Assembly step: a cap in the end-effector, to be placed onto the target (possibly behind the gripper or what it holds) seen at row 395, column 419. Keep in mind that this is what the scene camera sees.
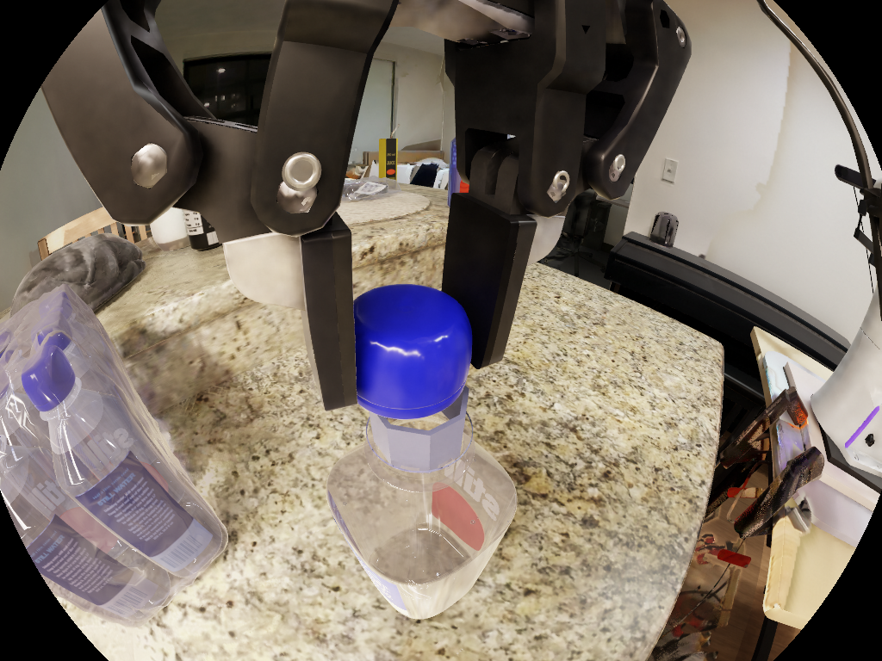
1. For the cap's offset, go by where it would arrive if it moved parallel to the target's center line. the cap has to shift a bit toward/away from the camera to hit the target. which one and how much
toward, 4 mm

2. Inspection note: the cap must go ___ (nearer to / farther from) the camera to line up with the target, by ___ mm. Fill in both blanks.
Nearer to, 4 mm

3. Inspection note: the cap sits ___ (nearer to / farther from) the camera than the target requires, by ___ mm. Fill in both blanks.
Farther from, 4 mm

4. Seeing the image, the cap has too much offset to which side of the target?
The left

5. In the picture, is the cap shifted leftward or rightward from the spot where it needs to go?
It's shifted leftward.

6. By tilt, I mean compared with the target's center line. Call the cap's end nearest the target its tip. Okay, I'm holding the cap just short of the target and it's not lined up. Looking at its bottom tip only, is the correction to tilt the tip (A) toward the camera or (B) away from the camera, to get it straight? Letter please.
A

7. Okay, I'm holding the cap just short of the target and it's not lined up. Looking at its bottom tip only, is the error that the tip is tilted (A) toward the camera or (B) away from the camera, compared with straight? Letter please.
B

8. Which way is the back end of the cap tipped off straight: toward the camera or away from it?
The back end is tipped toward the camera.

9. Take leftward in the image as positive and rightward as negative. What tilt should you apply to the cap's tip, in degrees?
-1.6°

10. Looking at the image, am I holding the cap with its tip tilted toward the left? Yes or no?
Yes

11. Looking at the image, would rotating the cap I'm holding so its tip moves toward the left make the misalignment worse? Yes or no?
Yes
